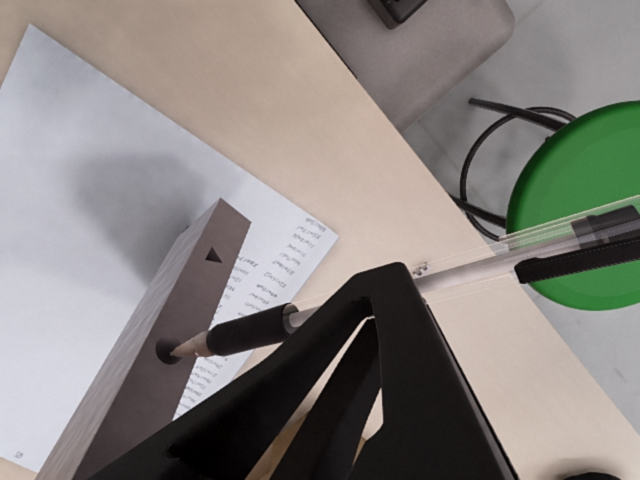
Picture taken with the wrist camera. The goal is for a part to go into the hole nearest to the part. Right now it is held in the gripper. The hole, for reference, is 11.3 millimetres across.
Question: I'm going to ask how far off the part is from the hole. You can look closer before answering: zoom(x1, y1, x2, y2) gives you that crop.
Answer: zoom(80, 300, 240, 460)
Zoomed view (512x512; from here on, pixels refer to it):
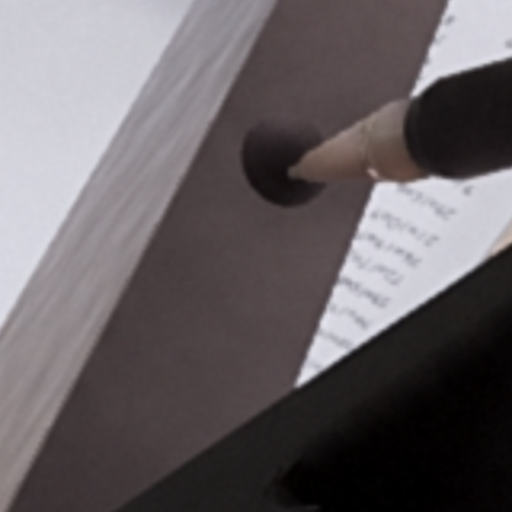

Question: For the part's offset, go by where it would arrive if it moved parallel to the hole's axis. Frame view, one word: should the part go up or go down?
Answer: up

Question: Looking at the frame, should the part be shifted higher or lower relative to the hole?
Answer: Higher

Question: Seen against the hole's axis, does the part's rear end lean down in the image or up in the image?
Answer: Down

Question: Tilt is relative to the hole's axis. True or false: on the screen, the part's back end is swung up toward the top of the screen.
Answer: False

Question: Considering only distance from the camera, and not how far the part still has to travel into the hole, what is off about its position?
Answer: It is too close to the camera

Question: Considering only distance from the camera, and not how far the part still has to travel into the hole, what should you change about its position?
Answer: Move it farther from the camera

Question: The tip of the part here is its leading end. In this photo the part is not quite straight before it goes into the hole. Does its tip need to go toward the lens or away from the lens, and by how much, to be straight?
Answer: Away from the lens, 3.2°
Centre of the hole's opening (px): (287, 159)
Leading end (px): (290, 173)
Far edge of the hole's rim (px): (322, 135)
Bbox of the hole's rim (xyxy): [240, 113, 331, 207]
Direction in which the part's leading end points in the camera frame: [-0.83, 0.31, 0.47]
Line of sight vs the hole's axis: 34.7°
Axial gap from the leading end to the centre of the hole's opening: 10 mm
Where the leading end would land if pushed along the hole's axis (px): (244, 203)
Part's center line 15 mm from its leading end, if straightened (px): (365, 122)
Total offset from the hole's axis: 8 mm
